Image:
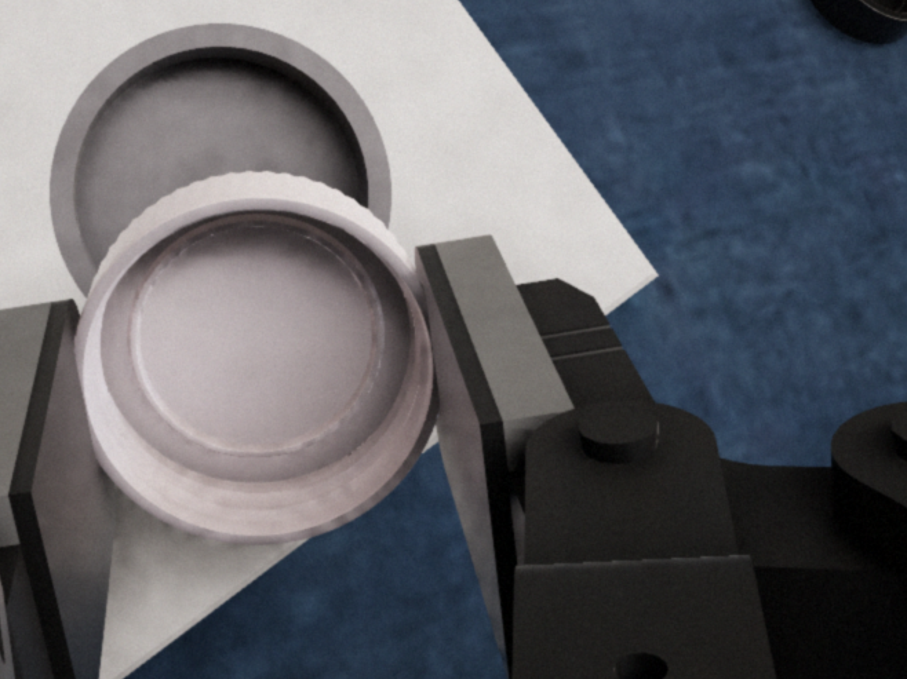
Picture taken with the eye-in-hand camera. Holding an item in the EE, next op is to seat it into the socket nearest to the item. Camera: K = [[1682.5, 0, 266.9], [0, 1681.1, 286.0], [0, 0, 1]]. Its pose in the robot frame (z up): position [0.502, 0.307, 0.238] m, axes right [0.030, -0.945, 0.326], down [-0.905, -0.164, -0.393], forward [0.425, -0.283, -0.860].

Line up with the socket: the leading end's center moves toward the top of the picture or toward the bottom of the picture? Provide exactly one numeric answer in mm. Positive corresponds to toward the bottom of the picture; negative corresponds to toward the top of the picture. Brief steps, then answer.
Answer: Leading end at (255, 333), socket at (222, 193)
Gap along the axis ≈ 30.2 mm
Pushed straight in, it lands at (234, 337)
Its miss has a component of 144.3 px toward the bottom of the picture
Scale that way ≈ 8.96 px/mm
Offset = 144.3 / 8.96 = 16.1 mm
Final answer: -16.1
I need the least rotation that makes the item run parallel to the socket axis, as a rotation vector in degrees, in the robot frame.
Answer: [1, 20, -4]
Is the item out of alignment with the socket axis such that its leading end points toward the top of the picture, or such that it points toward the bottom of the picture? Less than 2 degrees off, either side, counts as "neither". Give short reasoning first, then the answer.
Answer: Leading end at (255, 333)
10 mm back along its center line: (258, 371)
If it were straight, that would be at (264, 331)
The difference has a component of 40.3 px toward the bottom of the picture
At about 11.43 px/mm, that's 40.3 / 11.43 = 3.5 mm
Its back end leans asin(3.5 / 10) = 20° that way, so its leading end points toward the top of the picture
Final answer: up
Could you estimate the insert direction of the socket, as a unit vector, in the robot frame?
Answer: [0.38, -0.21, -0.90]
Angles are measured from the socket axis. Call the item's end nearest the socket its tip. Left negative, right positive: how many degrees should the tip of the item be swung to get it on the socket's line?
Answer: -3°
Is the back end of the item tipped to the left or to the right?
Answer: left
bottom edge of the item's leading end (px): (254, 489)
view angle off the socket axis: 7 degrees
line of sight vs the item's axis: 20 degrees
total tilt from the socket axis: 21 degrees
